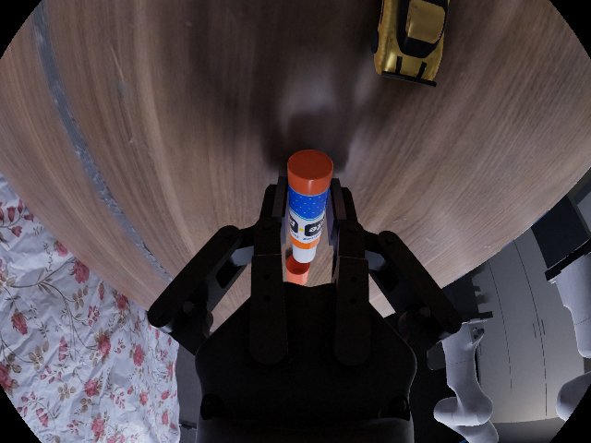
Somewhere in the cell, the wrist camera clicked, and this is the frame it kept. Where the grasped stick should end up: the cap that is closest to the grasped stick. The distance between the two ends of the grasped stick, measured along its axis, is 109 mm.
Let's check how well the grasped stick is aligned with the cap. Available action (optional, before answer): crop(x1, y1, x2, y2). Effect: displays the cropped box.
crop(220, 170, 350, 300)
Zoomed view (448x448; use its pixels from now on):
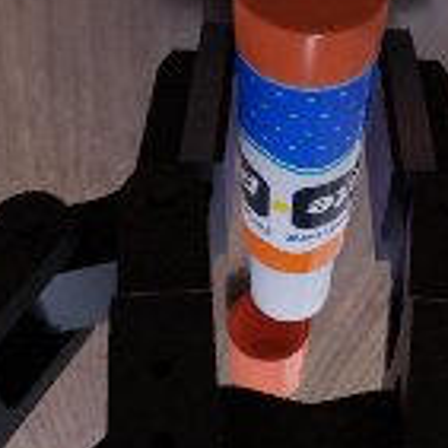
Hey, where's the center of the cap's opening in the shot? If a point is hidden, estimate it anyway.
(268, 323)
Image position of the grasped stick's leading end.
(289, 285)
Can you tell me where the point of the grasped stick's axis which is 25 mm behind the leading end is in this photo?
(293, 241)
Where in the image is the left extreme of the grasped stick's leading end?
(250, 283)
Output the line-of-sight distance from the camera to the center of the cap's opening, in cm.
24.0 cm
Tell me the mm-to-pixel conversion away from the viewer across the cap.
3.0
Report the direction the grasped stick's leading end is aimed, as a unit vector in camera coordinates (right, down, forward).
[0.00, 0.54, 0.84]
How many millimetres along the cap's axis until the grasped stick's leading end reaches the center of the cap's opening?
29.5 mm
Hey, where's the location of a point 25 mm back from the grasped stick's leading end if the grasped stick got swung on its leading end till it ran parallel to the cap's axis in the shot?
(293, 236)
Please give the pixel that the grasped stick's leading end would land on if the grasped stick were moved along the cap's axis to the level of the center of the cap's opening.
(286, 332)
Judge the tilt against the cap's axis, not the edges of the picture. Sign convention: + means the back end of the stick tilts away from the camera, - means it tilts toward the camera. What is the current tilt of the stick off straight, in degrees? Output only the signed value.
-3
